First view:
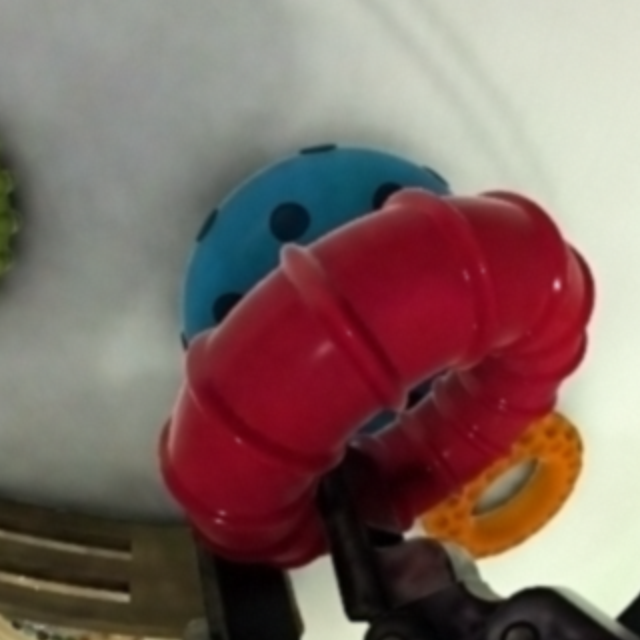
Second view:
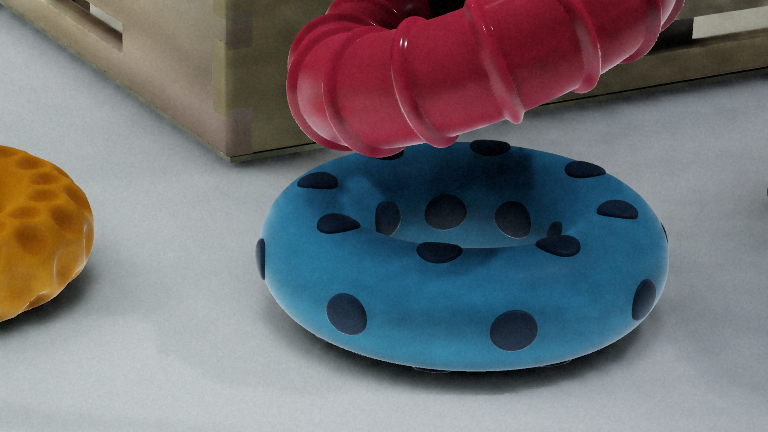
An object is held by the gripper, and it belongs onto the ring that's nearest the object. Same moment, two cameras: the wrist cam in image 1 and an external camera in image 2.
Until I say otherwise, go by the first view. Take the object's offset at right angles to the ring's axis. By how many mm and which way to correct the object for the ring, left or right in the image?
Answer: 8 mm right

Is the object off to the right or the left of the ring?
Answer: It's off to the left.

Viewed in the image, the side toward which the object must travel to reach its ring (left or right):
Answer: Right

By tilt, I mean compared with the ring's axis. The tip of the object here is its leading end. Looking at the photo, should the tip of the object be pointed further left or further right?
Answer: It should be pointed further right.

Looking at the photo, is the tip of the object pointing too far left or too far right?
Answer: It's pointing too far left.

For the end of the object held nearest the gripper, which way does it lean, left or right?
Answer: right

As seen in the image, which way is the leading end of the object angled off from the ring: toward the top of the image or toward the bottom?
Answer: top

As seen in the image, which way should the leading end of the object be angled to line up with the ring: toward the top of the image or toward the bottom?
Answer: bottom

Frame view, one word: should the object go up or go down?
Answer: down

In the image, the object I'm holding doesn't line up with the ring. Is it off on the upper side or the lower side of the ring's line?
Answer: upper

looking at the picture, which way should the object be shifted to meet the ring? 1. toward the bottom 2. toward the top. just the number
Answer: 1
